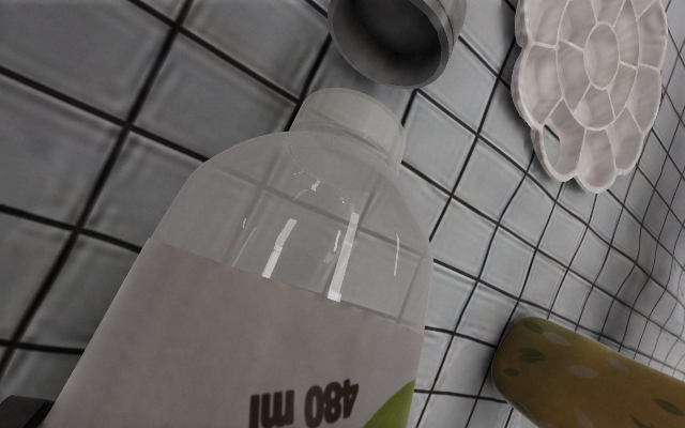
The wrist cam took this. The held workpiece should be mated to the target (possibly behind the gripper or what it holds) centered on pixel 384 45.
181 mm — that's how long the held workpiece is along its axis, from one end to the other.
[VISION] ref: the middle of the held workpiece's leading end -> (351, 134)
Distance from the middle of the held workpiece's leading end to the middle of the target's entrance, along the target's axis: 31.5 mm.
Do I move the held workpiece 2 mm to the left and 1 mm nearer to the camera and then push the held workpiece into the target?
No. Swing the held workpiece's tail end 3° to the left and 17° further from the camera, pivoting on its leading end. Then make that move, and slide it straight in.
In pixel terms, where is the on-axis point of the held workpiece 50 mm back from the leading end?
(294, 279)
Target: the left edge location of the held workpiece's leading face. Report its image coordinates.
(300, 110)
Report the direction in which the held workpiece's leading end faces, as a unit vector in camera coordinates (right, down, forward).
[0.32, -0.88, 0.34]
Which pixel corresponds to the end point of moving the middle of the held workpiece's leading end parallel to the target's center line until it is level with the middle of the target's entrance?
(389, 52)
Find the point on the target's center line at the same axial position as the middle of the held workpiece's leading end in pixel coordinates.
(345, 129)
